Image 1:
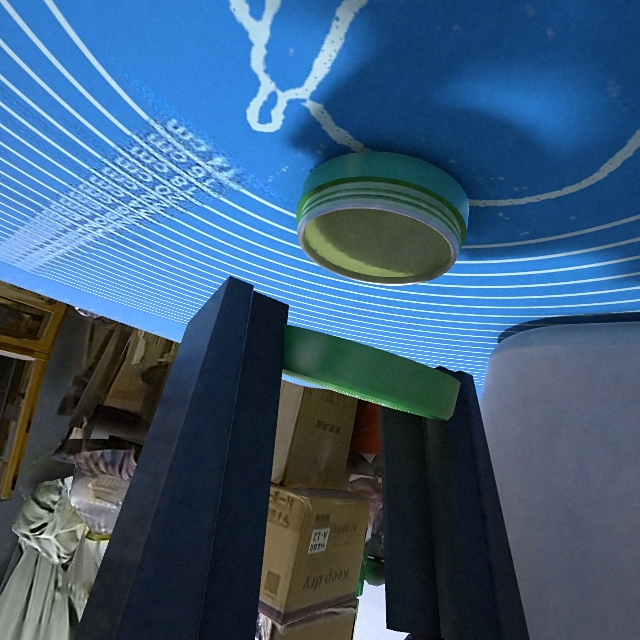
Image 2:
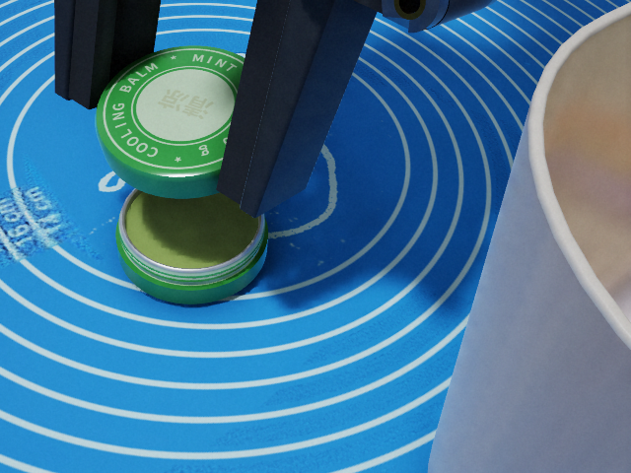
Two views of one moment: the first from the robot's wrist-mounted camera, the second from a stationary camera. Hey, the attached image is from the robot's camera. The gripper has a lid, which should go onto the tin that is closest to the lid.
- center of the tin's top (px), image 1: (374, 253)
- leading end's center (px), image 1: (354, 353)
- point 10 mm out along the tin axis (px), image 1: (367, 288)
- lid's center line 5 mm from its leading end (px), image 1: (347, 375)
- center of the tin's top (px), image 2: (192, 215)
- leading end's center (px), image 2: (190, 128)
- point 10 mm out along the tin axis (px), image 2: (191, 191)
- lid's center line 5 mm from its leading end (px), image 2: (187, 114)
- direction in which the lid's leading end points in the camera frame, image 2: [0.00, 0.55, 0.83]
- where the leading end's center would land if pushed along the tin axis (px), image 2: (192, 202)
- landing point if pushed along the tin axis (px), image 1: (374, 243)
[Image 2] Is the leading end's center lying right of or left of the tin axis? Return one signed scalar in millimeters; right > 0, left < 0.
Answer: +0.2
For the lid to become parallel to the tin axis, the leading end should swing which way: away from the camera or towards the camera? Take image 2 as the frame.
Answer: towards
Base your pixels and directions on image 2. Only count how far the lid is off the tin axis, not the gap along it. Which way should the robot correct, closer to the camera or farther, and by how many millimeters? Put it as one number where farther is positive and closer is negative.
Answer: -5.2 mm
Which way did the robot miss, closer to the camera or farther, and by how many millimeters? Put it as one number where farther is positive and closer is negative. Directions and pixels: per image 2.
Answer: +5.2 mm
